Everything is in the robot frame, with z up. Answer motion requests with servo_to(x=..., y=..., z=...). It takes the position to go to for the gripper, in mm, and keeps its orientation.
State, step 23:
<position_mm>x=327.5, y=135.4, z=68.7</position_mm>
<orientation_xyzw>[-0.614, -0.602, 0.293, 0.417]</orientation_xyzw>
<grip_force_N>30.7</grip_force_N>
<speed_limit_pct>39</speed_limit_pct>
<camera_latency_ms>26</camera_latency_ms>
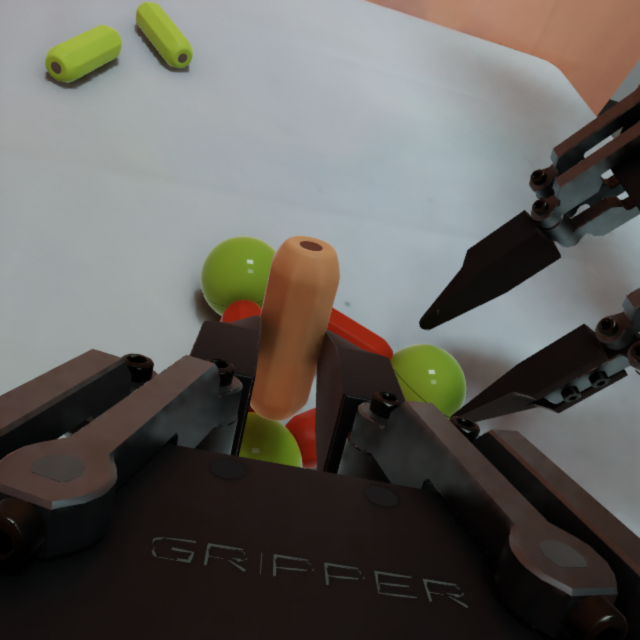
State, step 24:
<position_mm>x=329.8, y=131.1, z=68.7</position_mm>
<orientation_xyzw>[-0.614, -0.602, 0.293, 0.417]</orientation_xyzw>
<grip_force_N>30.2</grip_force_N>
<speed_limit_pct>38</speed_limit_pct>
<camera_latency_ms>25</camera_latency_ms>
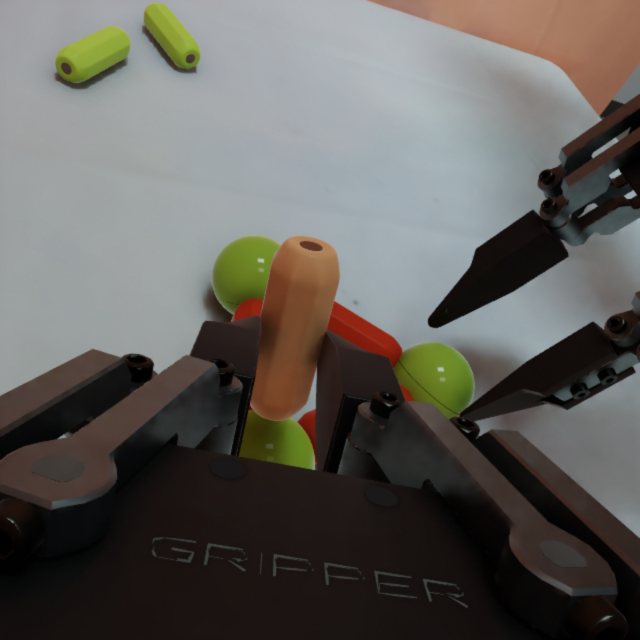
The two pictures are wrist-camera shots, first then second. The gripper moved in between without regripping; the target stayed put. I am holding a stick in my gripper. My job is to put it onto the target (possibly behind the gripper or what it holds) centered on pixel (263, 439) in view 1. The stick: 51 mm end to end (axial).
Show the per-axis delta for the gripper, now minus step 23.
x=2.3, y=-4.3, z=0.0
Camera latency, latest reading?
25 ms
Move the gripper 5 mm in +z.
servo_to(x=329.8, y=131.1, z=73.7)
